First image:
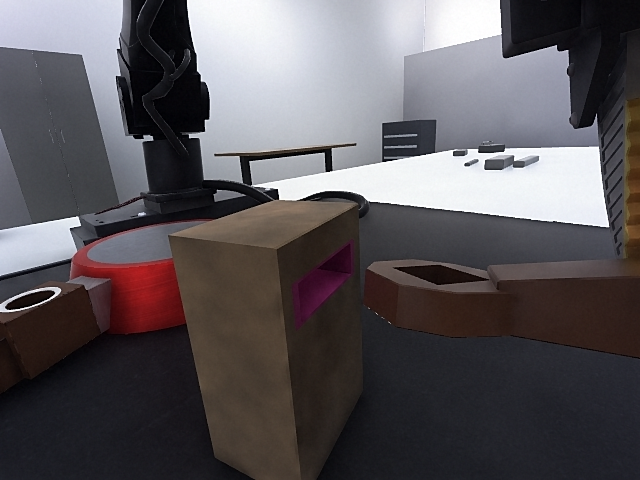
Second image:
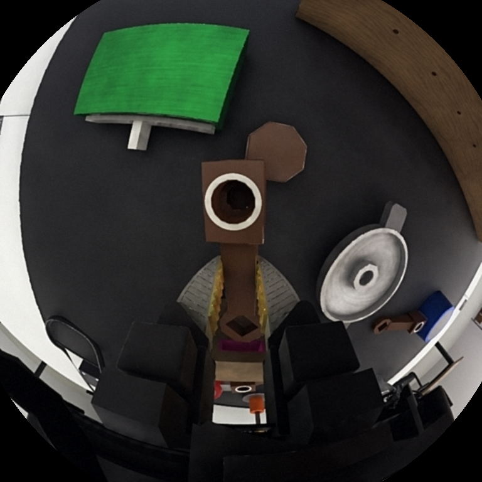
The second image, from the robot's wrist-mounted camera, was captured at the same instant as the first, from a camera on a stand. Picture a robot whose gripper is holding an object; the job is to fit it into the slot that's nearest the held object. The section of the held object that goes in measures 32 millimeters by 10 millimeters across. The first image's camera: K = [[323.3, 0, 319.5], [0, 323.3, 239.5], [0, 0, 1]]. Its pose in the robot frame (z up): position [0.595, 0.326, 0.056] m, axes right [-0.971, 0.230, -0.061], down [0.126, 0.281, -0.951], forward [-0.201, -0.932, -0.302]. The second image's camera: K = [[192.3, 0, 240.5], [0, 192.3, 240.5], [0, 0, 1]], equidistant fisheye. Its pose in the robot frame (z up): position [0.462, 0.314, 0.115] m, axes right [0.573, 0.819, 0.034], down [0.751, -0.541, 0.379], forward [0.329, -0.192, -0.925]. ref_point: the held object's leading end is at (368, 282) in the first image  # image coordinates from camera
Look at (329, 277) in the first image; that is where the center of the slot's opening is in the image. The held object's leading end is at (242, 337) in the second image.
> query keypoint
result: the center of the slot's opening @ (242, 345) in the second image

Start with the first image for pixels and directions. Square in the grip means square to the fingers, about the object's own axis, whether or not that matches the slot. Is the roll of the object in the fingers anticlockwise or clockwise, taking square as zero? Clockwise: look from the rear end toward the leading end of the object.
Clockwise

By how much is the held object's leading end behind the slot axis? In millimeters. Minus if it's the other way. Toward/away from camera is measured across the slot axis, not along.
+0.6

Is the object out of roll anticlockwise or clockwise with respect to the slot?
Clockwise

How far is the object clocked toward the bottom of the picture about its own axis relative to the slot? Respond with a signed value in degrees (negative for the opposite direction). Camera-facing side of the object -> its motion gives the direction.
-11

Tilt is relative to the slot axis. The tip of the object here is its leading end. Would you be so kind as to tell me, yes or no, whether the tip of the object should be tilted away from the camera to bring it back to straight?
Yes

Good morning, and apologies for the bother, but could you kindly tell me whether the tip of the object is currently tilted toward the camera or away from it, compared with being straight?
Toward
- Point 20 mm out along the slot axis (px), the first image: (396, 288)
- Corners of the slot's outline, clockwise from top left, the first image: (297, 283), (350, 242), (351, 273), (301, 322)
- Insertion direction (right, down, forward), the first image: [-0.88, -0.09, 0.46]
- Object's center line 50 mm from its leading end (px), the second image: (242, 285)
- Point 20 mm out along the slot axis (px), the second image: (245, 330)
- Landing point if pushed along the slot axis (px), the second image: (241, 346)
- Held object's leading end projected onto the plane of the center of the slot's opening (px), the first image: (330, 276)
